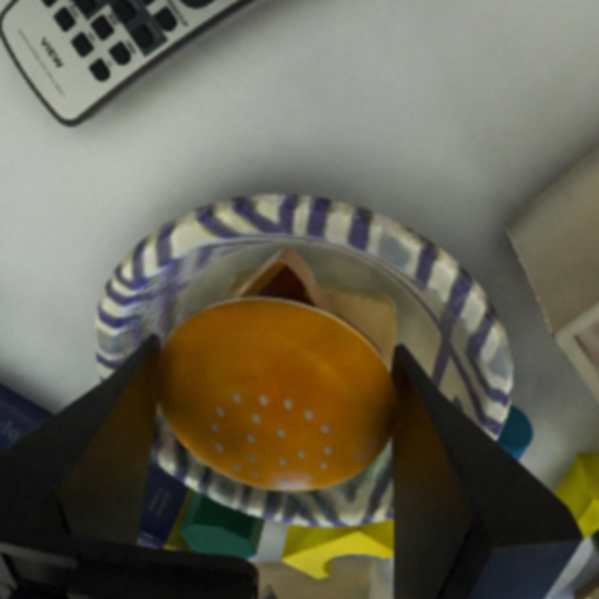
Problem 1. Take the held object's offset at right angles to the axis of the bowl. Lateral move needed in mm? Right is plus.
6 mm
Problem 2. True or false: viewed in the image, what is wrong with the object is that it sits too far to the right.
False
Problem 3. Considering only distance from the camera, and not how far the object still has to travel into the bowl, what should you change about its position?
Move it farther from the camera
